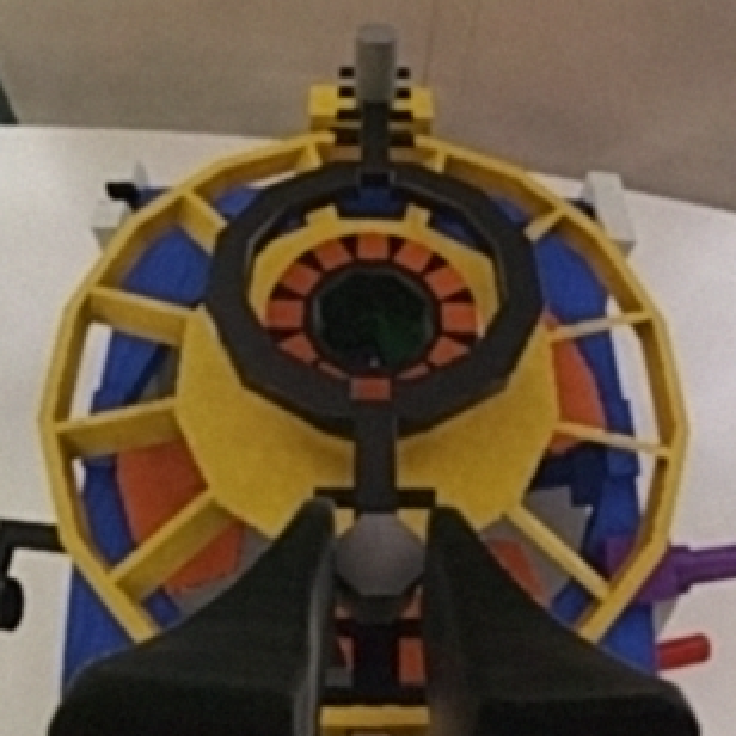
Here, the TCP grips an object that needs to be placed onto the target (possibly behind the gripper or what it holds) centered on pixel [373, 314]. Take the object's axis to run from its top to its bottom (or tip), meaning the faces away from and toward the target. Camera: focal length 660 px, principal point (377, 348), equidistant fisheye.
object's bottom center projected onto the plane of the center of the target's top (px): (371, 316)
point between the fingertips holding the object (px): (378, 543)
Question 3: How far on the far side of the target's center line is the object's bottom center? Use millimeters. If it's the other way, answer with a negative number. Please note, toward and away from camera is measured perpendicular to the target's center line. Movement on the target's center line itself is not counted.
-1
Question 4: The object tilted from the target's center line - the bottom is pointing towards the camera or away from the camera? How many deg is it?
towards, 5°
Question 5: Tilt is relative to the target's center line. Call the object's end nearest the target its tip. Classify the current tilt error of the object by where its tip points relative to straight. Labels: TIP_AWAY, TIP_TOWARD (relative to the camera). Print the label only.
TIP_TOWARD
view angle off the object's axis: 40°
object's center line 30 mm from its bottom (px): (377, 203)
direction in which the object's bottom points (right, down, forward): [-0.03, 0.57, 0.82]
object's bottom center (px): (374, 287)
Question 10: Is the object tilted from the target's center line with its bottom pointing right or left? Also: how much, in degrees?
right, 1°
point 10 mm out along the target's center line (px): (374, 295)
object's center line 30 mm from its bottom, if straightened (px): (380, 212)
